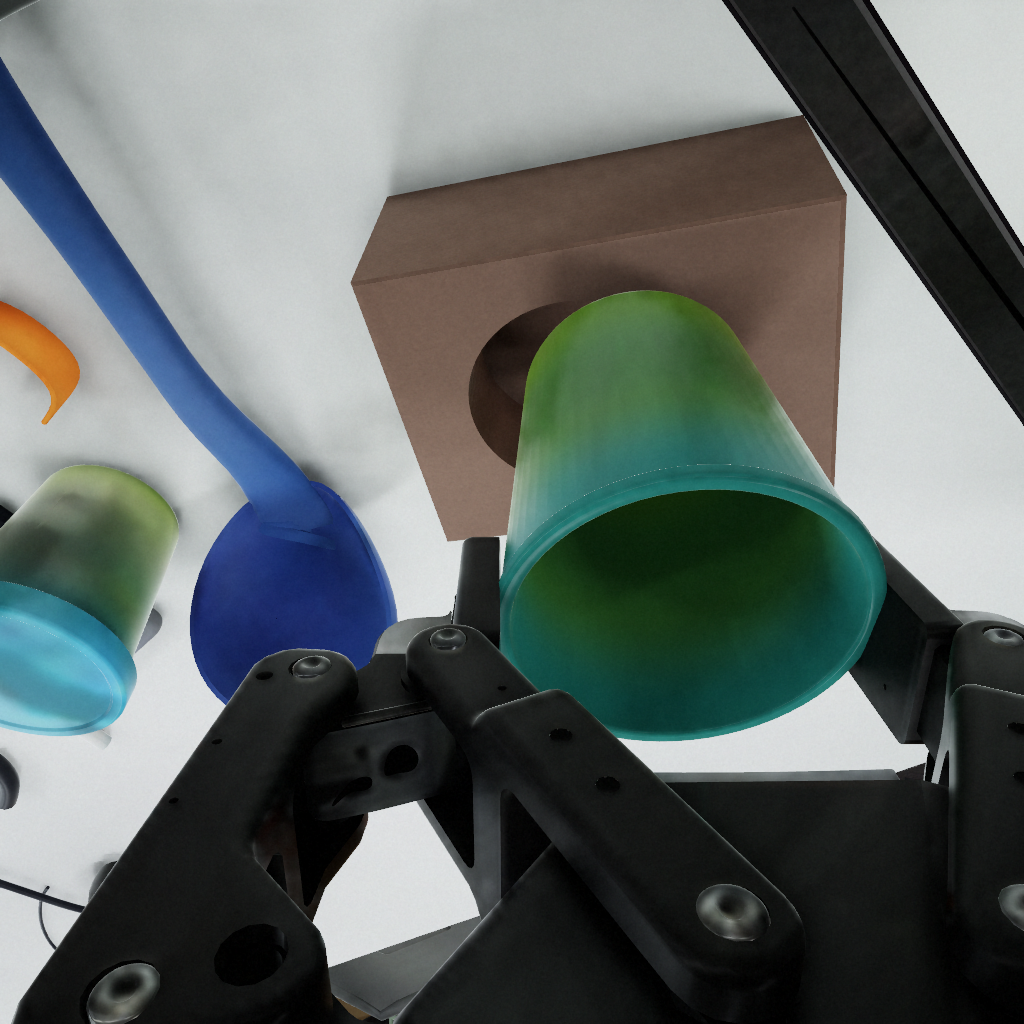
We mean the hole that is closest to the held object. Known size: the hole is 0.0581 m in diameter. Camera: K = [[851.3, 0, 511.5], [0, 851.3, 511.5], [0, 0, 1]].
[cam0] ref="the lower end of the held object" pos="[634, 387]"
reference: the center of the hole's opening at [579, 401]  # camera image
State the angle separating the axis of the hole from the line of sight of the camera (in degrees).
35

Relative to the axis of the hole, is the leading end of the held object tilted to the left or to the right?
left

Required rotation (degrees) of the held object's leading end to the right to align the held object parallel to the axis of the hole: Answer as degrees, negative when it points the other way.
5

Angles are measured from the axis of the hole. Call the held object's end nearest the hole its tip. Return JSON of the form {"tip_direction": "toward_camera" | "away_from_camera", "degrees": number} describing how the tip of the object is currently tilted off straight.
{"tip_direction": "away_from_camera", "degrees": 2}

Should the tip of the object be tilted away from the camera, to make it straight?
No

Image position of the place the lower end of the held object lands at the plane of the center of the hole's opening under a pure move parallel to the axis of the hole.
[632, 359]

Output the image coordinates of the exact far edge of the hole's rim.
[583, 485]

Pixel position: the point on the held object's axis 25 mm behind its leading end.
[647, 450]

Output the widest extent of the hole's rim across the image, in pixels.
224

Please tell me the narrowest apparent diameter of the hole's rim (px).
184

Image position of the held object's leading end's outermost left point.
[526, 396]

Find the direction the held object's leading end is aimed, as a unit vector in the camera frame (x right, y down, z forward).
[-0.01, -0.65, 0.76]

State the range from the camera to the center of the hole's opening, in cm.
22.5 cm

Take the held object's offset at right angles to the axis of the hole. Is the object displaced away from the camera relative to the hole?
No

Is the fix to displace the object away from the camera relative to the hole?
Yes

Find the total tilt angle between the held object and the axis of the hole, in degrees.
5
